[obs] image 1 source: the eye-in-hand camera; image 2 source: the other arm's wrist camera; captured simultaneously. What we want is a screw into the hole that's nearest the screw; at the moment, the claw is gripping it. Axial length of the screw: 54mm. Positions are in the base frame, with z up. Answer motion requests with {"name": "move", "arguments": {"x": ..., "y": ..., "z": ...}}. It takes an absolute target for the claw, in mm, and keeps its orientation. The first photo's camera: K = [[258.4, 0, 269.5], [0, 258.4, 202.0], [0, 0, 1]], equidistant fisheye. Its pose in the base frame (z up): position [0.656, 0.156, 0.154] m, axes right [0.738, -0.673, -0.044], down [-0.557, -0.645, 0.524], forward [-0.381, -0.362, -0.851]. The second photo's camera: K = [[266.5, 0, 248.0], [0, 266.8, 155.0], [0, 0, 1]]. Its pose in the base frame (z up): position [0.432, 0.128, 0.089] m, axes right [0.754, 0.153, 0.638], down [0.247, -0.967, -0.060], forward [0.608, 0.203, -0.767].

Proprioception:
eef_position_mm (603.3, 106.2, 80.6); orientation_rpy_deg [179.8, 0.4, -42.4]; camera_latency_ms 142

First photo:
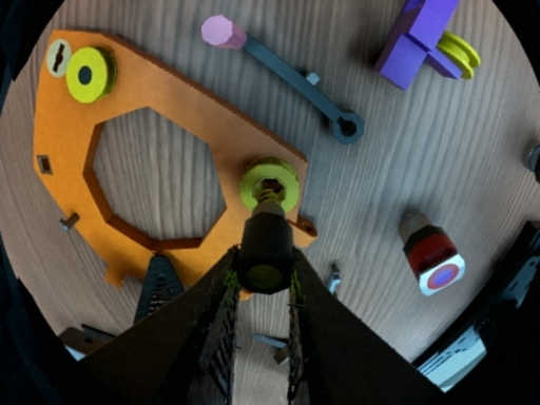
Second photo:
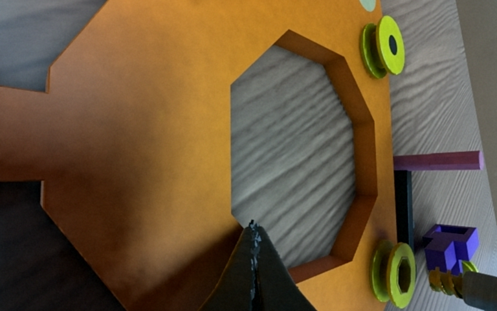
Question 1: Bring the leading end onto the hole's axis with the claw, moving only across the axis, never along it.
{"name": "move", "arguments": {"x": 600.6, "y": 104.4, "z": 80.6}}
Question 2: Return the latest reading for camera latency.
142 ms
